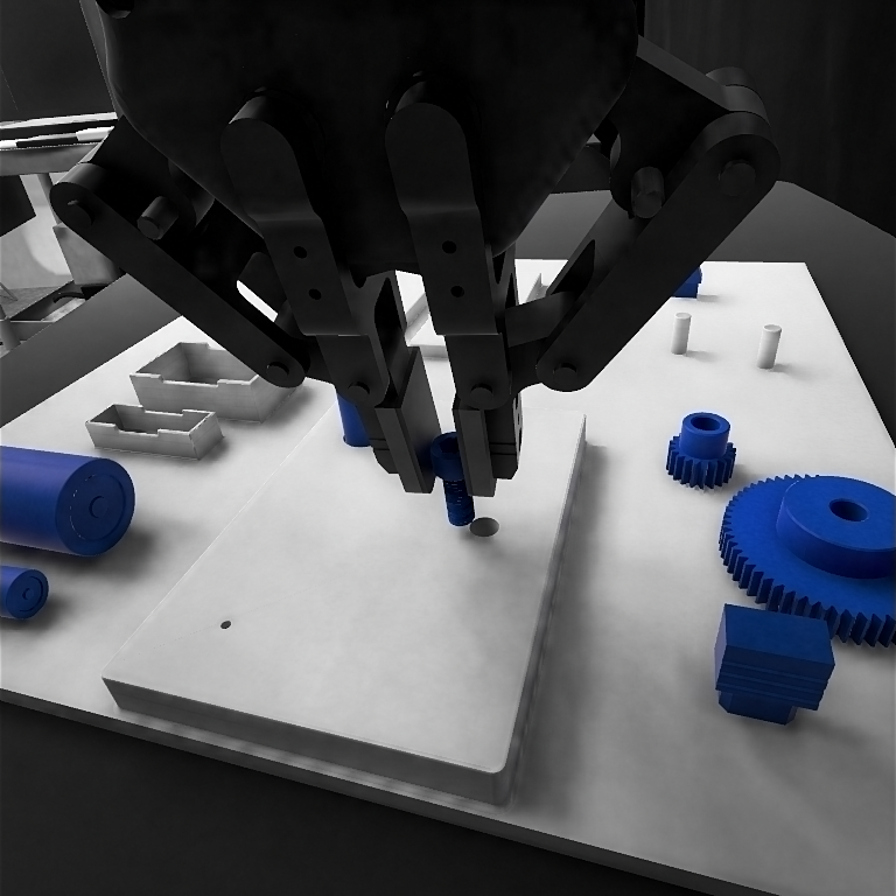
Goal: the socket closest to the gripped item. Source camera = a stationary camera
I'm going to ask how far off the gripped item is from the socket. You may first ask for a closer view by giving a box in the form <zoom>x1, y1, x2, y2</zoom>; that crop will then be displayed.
<zoom>420, 410, 580, 570</zoom>
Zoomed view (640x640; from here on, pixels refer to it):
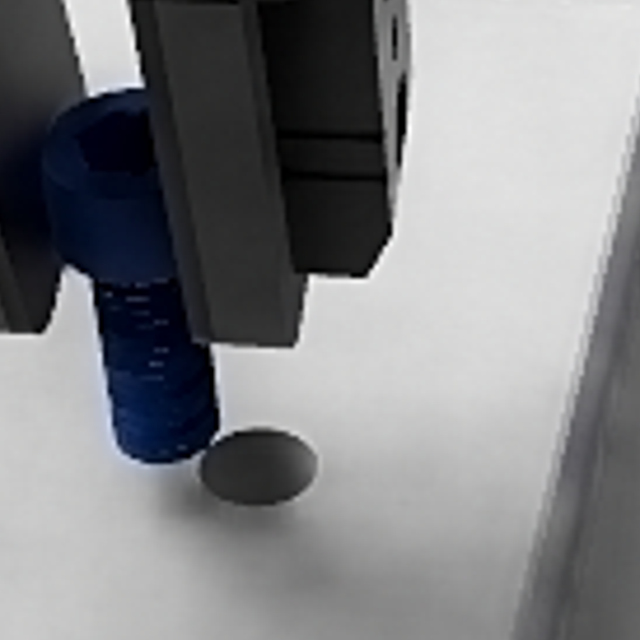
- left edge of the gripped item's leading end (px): [112, 433]
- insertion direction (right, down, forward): [0.08, 0.83, 0.55]
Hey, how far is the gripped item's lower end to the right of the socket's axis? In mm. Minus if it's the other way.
-6.8
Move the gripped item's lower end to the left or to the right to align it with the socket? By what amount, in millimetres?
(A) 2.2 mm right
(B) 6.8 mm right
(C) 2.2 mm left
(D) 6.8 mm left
B
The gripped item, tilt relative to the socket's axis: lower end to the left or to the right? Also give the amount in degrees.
right, 2°
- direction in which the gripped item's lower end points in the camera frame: [0.11, 0.78, 0.61]
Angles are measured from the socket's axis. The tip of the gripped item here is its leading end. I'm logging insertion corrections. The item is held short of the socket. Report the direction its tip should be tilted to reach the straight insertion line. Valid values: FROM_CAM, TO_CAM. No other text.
TO_CAM
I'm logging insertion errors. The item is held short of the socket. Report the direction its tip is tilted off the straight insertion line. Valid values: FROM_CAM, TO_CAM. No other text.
FROM_CAM
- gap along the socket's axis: 4.3 mm
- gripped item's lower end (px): [167, 428]
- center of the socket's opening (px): [258, 465]
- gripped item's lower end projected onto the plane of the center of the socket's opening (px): [171, 471]
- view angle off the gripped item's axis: 46°
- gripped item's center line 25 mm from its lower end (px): [133, 176]
